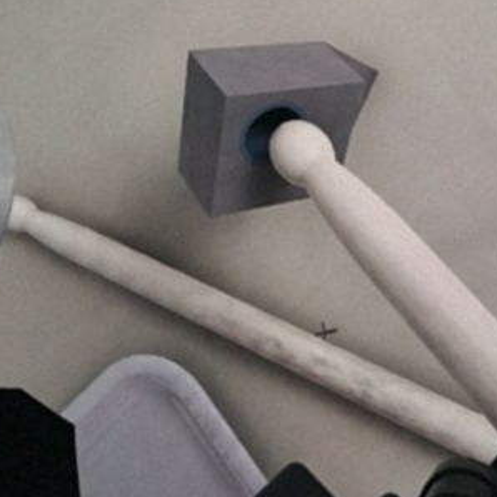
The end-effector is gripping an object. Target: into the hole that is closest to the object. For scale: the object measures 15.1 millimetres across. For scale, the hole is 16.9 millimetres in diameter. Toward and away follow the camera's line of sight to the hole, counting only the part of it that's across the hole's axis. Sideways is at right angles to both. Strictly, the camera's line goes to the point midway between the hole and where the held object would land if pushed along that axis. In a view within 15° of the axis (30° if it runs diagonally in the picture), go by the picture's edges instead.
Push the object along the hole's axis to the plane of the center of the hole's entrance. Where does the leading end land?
(276, 124)

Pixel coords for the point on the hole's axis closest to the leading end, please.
(278, 140)

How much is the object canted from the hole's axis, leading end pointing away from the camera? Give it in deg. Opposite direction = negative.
-7

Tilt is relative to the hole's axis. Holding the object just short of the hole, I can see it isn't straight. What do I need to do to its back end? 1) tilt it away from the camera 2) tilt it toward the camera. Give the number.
2

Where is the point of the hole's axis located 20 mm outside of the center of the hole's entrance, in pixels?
(310, 177)

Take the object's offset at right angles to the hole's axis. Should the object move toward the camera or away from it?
away

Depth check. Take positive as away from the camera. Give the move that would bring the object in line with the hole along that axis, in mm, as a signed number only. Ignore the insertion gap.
+2.0

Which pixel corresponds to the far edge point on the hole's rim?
(288, 151)

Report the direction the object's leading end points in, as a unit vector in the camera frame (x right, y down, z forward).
[-0.57, -0.62, 0.54]

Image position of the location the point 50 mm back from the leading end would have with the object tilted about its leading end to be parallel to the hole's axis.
(387, 252)

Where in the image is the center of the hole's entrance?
(273, 134)

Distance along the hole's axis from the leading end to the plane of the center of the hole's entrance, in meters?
0.0029 m

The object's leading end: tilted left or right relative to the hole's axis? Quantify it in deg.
0 degrees

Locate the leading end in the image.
(281, 130)
